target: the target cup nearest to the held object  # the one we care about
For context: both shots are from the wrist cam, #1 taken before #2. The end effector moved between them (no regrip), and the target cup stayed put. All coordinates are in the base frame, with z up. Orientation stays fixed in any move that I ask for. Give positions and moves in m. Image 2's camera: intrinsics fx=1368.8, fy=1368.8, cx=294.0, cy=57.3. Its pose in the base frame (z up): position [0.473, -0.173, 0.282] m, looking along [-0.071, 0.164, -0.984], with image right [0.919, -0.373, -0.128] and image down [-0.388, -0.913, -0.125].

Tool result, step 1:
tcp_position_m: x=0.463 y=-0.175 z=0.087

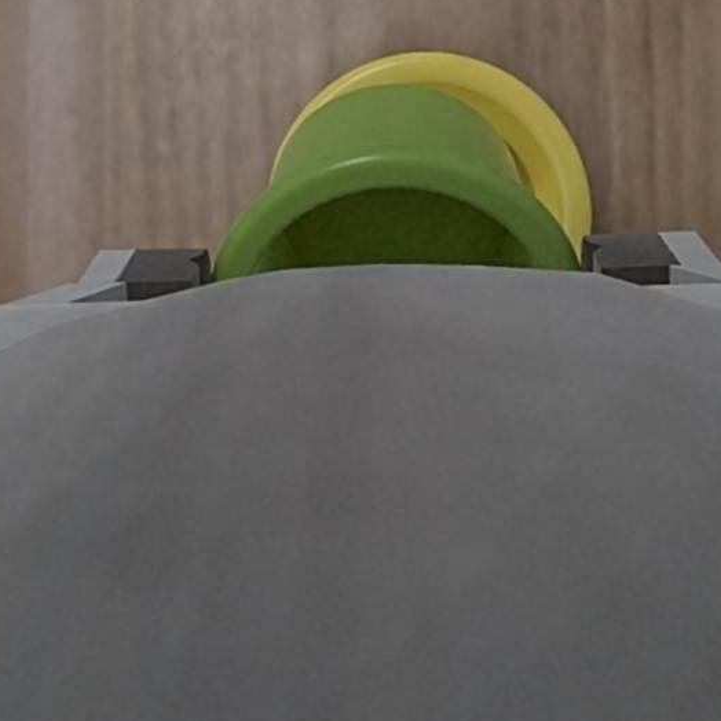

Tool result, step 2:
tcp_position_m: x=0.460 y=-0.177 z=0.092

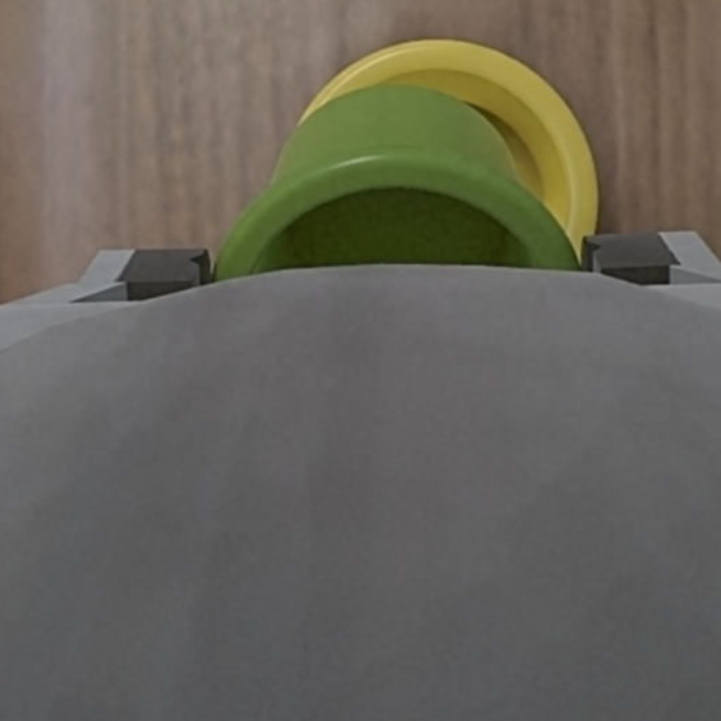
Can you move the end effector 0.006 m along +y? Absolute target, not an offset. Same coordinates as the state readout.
x=0.460 y=-0.171 z=0.092
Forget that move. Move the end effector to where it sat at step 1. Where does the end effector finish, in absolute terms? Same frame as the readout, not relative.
x=0.463 y=-0.175 z=0.087
